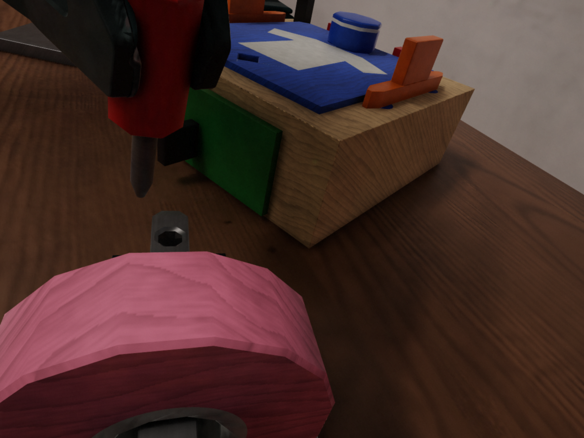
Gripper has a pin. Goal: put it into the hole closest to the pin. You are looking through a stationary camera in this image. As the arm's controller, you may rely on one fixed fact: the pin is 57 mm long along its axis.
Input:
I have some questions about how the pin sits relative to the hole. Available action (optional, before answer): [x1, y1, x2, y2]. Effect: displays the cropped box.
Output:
[0, 120, 230, 350]
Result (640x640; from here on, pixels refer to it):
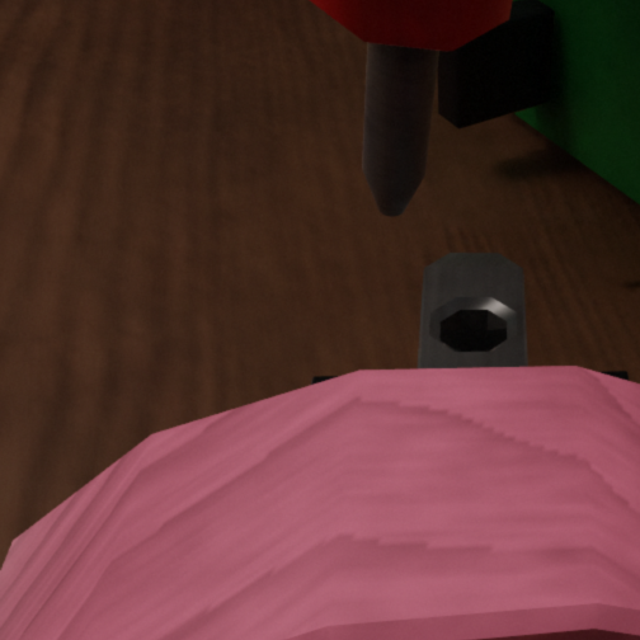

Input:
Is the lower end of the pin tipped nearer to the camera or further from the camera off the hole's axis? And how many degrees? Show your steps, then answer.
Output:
If it were straight, the pin would be seen about 55° from end-on
It's seen about 40° from end-on
Its back end leans 55 - 40 = 15° nearer to the camera, so its lower end points further from the camera
Final answer: 15° further

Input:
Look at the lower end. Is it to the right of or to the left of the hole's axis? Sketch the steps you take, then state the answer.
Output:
Lower end at (391, 208), hole at (473, 323)
Gap along the axis ≈ 15.4 mm
Pushed straight in, it lands at (397, 327)
Its miss has a component of 76.2 px to the left
Scale that way ≈ 9.89 px/mm
Offset = 76.2 / 9.89 = 7.7 mm
Final answer: left

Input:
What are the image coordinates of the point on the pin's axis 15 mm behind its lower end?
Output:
(399, 98)

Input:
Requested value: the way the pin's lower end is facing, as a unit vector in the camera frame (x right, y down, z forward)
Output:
[-0.34, 0.59, 0.73]

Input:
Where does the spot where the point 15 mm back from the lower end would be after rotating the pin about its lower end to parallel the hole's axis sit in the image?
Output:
(383, 70)

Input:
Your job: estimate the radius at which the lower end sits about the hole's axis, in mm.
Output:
7.7
